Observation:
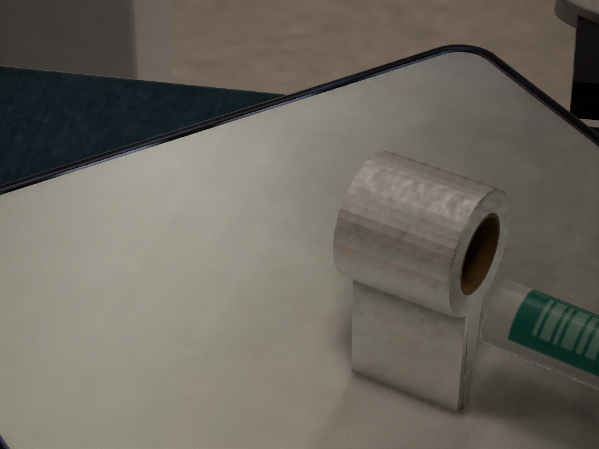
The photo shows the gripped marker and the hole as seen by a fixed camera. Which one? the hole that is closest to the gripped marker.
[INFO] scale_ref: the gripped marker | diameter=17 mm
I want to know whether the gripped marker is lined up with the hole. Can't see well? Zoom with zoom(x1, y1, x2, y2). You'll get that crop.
zoom(349, 170, 599, 420)
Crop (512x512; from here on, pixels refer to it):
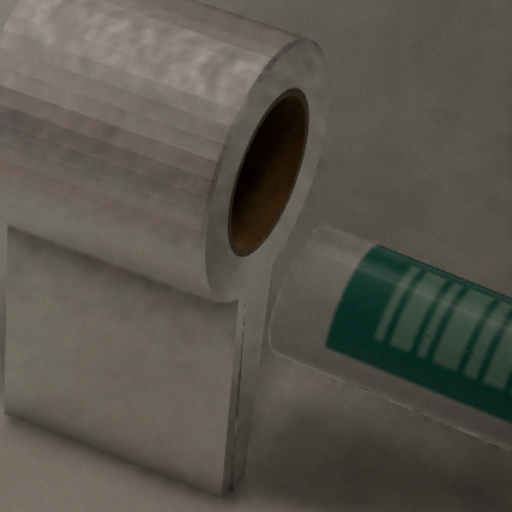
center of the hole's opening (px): (268, 172)
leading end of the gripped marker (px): (298, 287)
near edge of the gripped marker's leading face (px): (280, 282)
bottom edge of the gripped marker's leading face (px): (272, 352)
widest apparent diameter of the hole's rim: 162 px
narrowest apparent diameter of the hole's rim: 53 px
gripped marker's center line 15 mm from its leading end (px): (410, 333)
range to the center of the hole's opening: 47.7 cm
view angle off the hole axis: 71°
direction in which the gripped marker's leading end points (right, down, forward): [-0.86, -0.35, 0.36]
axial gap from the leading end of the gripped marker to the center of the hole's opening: 8.0 mm
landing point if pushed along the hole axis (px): (239, 266)
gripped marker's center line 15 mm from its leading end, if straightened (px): (410, 328)
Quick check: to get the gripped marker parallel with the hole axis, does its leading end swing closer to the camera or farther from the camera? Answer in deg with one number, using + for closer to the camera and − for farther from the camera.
-3
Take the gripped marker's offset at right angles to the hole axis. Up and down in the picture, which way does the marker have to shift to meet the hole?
Up
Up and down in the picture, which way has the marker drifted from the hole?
Down
